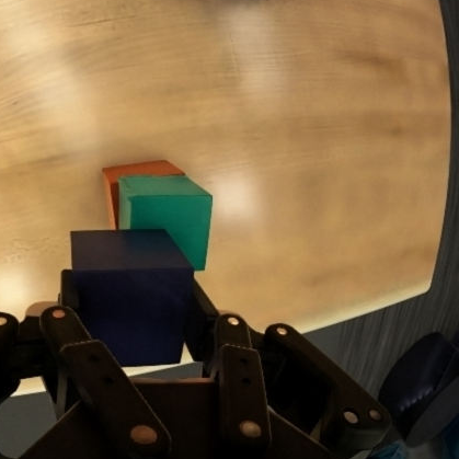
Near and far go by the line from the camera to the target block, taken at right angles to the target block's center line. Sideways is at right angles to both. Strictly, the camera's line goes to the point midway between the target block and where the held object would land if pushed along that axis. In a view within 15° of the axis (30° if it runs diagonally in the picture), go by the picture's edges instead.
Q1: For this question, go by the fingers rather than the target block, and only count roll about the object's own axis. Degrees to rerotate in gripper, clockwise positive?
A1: +5.6°
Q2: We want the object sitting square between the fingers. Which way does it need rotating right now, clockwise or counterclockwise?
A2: It needs rotating clockwise, by 5.6°.
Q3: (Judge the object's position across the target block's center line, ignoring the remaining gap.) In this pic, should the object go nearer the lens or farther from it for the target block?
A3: Nearer
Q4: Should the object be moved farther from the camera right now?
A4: No
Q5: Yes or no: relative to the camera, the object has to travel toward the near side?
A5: Yes
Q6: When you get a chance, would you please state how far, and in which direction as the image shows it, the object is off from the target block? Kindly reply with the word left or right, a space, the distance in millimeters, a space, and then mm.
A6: left 34 mm
